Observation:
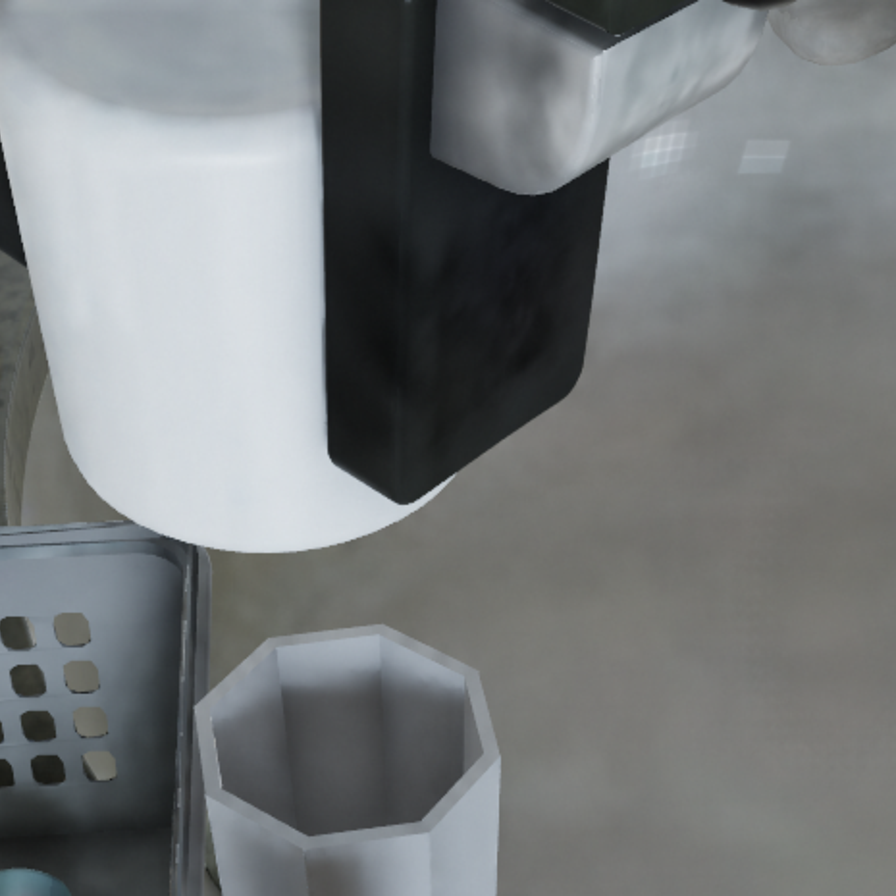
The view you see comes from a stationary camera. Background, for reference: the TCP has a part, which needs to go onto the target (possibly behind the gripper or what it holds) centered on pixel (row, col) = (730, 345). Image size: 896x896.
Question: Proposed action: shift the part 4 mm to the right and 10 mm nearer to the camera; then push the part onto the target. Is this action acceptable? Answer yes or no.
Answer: Yes. It's already straight, so go ahead.

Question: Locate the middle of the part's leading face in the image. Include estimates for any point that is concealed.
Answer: x=274, y=423

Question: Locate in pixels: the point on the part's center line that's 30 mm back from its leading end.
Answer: x=240, y=63

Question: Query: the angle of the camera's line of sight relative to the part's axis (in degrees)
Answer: 52 degrees

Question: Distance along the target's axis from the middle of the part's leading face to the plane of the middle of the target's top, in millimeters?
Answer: 26 mm

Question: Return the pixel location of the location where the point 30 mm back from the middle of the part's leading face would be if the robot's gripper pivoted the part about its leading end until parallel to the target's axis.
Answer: x=239, y=58
